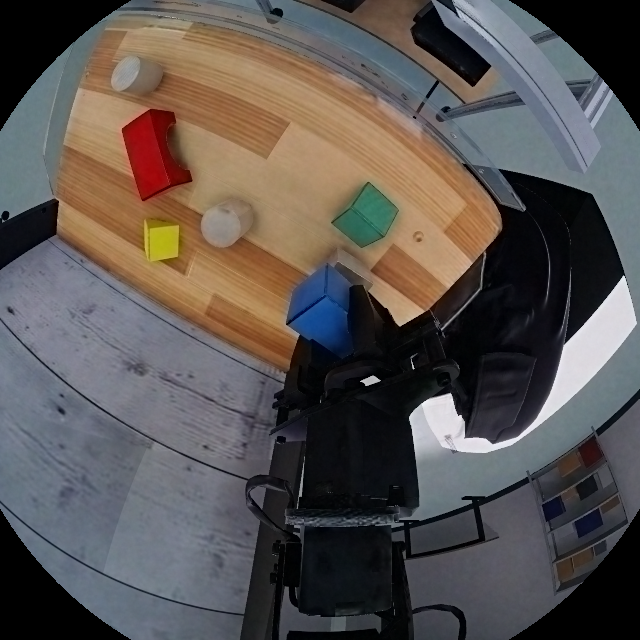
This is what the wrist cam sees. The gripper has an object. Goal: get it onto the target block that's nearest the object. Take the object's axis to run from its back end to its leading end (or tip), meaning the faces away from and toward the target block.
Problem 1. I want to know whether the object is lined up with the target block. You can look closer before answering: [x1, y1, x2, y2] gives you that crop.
[230, 210, 410, 390]
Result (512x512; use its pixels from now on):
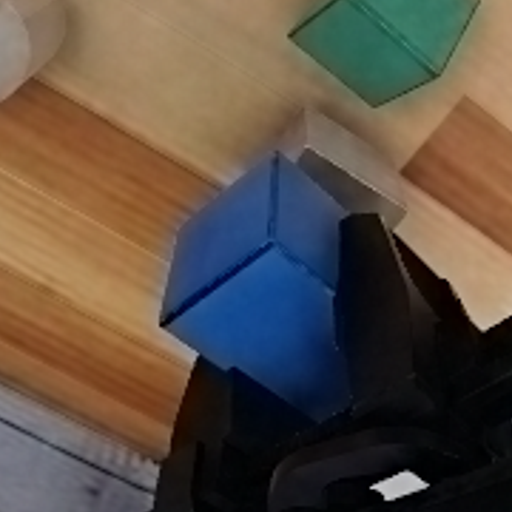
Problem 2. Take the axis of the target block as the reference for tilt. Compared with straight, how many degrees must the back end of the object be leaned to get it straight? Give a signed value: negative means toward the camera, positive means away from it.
-9°
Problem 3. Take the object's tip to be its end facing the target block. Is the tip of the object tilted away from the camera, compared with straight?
No
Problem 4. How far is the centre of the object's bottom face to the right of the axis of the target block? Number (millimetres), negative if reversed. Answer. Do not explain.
0.1
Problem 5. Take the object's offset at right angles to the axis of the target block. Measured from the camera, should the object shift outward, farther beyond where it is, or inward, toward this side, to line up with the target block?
Inward
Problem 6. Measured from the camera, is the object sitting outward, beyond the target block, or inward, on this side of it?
Outward
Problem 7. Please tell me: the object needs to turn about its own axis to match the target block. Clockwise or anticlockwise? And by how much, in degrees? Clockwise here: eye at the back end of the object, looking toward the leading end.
13 degrees anticlockwise
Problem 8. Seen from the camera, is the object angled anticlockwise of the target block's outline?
No
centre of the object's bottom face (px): [325, 273]
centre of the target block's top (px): [322, 226]
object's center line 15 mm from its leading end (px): [327, 323]
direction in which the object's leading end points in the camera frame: [0.04, -0.70, 0.71]
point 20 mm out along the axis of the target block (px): [325, 271]
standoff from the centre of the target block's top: 18.0 mm
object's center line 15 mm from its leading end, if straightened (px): [327, 313]
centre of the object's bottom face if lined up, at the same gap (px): [324, 266]
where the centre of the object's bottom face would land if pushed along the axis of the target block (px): [323, 232]
